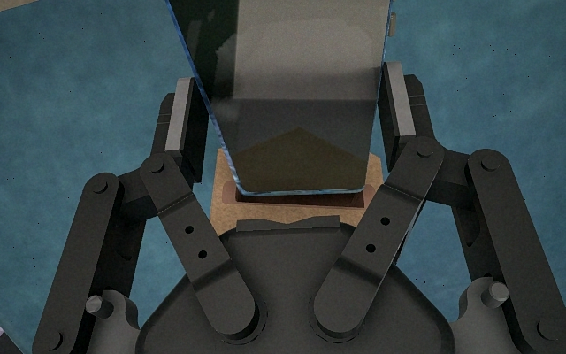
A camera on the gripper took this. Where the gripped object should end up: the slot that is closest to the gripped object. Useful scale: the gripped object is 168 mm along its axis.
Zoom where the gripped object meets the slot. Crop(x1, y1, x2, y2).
crop(130, 0, 470, 340)
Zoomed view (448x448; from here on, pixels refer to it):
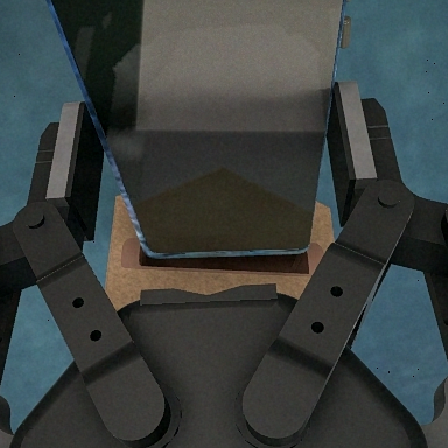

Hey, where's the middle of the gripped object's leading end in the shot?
(225, 249)

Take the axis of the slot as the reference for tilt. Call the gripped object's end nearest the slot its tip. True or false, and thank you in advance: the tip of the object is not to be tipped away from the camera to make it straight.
True

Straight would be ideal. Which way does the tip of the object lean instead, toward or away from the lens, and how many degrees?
Away from the lens, 2.0°

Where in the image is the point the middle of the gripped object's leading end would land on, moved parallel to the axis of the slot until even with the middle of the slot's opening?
(224, 256)

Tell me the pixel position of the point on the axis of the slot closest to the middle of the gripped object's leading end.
(226, 248)

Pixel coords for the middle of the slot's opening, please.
(224, 255)

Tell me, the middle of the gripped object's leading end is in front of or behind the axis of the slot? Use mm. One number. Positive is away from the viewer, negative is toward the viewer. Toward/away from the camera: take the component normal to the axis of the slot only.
-0.6

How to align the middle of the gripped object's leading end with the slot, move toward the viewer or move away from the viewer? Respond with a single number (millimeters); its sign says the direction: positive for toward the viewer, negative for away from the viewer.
-0.6

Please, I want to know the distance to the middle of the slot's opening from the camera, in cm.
24.6 cm

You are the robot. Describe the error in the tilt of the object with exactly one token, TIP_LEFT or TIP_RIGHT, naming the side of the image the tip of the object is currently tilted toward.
TIP_RIGHT

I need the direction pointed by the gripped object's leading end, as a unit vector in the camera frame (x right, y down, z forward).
[0.10, 0.52, 0.85]
